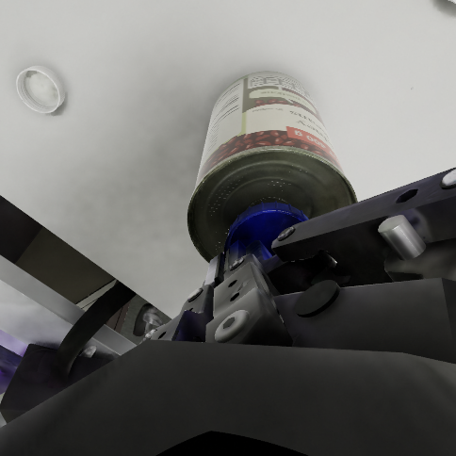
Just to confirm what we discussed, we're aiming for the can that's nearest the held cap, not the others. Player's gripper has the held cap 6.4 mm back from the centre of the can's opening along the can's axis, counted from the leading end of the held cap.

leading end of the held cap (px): (271, 242)
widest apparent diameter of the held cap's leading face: 90 px
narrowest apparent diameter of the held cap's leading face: 79 px
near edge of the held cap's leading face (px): (268, 200)
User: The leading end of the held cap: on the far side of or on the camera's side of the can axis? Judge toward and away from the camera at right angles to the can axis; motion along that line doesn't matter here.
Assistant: far side
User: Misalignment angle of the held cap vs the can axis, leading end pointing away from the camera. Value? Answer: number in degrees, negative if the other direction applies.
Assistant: 14
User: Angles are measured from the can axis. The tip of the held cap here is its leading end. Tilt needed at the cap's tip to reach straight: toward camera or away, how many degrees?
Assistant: Toward, 14°
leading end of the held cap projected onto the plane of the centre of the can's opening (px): (270, 233)
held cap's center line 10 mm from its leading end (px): (272, 253)
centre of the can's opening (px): (270, 226)
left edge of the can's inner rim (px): (190, 232)
